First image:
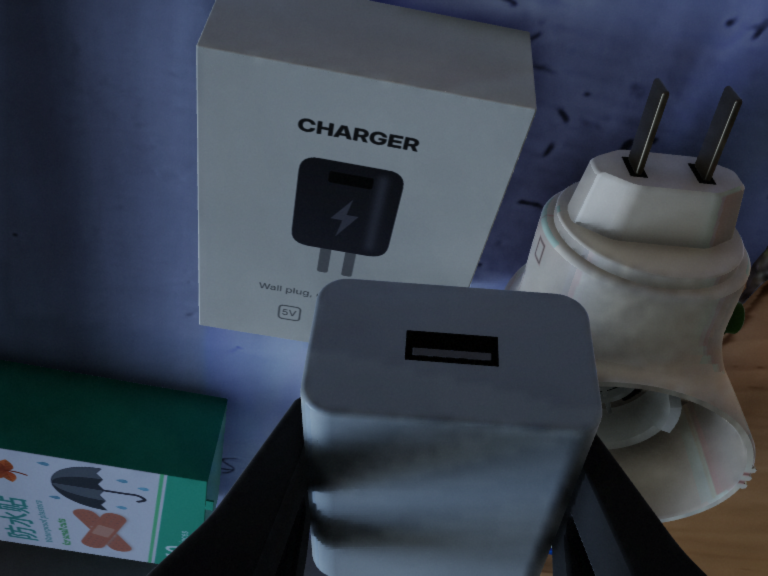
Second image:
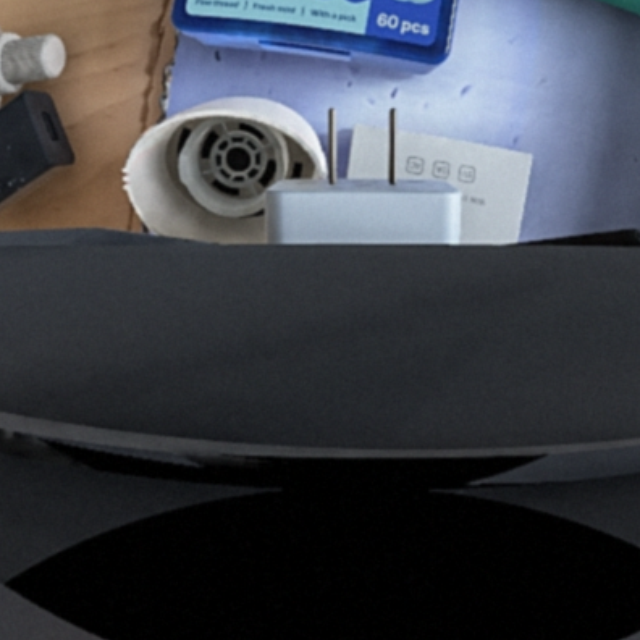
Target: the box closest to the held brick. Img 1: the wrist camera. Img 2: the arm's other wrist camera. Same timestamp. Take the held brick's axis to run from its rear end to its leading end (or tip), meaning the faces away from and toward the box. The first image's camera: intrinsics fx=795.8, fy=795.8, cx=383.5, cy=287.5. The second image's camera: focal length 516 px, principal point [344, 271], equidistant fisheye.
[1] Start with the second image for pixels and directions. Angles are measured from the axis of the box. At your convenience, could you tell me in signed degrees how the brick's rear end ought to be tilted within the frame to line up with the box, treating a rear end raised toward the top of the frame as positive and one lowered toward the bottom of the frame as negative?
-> +3°

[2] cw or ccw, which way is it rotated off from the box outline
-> ccw

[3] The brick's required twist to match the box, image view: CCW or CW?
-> CW

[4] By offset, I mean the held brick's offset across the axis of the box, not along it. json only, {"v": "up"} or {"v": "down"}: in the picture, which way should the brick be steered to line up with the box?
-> {"v": "down"}

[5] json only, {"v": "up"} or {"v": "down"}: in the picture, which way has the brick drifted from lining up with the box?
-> {"v": "up"}

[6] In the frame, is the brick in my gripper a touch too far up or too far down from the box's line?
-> up

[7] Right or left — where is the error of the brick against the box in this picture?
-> Left

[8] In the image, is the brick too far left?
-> Yes
